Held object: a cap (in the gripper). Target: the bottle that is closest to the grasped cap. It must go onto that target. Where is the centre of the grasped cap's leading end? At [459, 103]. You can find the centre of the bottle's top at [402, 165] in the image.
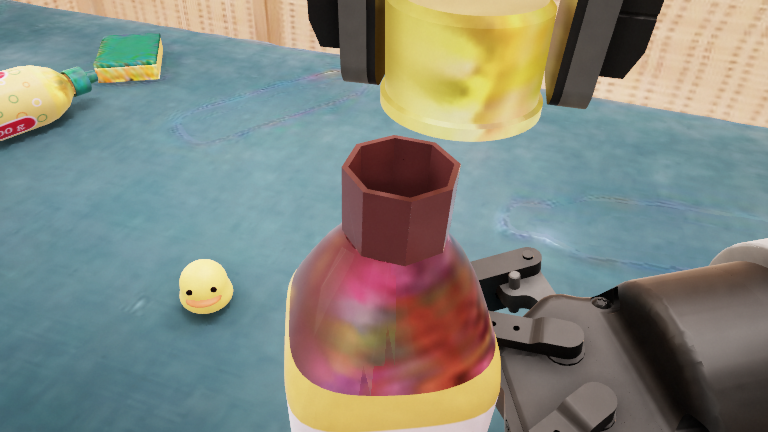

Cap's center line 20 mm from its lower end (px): [471, 5]
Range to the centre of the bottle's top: 11.9 cm
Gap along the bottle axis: 17 mm
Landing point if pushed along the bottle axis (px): [449, 169]

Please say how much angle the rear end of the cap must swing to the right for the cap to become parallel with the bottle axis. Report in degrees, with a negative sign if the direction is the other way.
1

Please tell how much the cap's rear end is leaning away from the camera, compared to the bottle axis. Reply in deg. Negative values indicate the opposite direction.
-1
